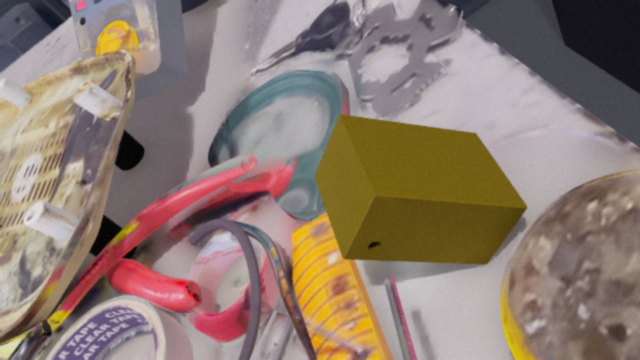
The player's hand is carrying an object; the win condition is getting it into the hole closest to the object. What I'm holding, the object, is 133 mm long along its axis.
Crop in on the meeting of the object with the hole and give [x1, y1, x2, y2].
[270, 150, 480, 360]
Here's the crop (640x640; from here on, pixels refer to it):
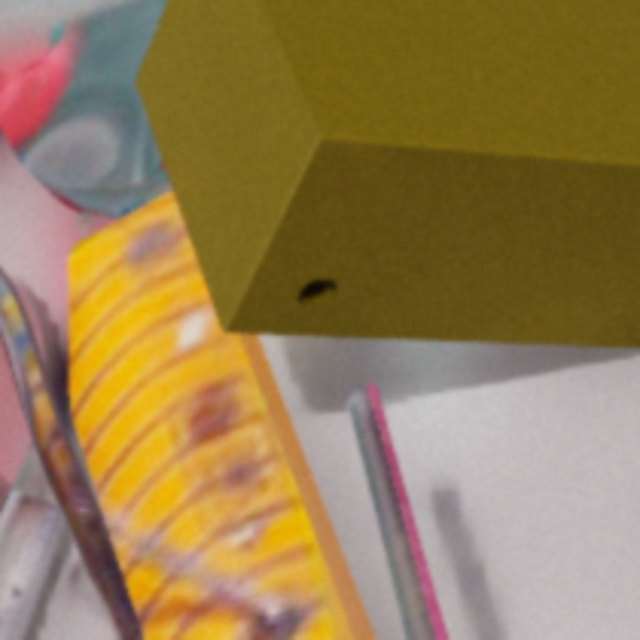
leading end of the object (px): [362, 396]
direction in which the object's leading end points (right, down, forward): [-0.09, -0.47, 0.88]
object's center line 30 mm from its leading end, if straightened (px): [454, 622]
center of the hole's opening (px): [318, 292]
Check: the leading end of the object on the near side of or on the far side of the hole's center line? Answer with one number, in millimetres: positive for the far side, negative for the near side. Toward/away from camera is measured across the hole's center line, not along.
-8.1
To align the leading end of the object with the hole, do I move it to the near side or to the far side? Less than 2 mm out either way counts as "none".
far side
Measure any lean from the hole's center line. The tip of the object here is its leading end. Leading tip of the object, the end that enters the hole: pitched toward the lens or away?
Away
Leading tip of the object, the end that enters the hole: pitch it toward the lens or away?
Toward the lens
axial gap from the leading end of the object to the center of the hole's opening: 22.6 mm
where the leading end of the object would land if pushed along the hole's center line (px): [304, 254]
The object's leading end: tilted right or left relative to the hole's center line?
right
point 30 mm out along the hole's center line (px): [396, 484]
